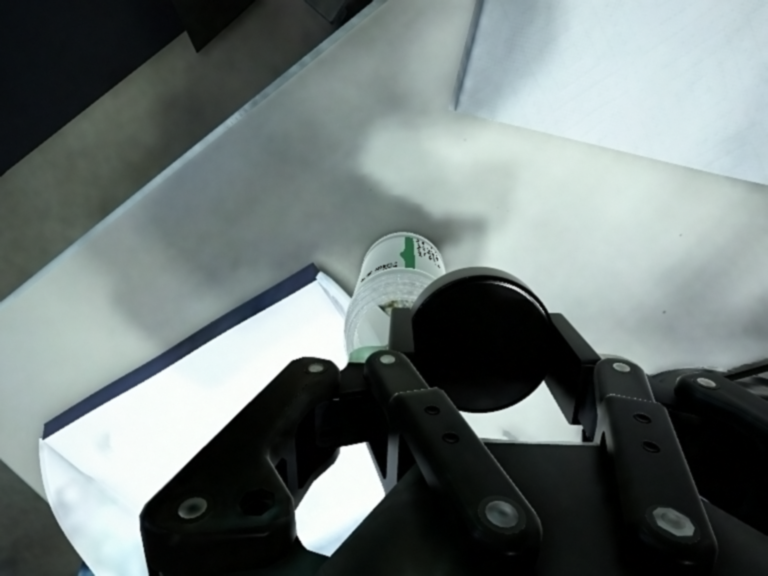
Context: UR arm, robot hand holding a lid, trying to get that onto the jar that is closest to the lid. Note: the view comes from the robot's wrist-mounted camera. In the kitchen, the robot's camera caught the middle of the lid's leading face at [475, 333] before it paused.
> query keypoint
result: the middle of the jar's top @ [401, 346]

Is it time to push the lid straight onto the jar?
Not yet. Swing the lid's back end 2.9 deg away from the viewer, pivoting on its leading end. Move the lid 27 mm to the left and 4 mm away from the viewer. Then slide it straight on.
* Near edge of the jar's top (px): [392, 293]
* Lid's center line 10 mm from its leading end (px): [479, 344]
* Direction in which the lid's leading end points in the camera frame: [0.05, -0.27, 0.96]
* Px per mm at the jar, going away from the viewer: 2.4

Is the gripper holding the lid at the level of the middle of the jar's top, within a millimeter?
No
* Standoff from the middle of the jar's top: 6 mm
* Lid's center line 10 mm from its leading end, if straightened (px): [479, 346]
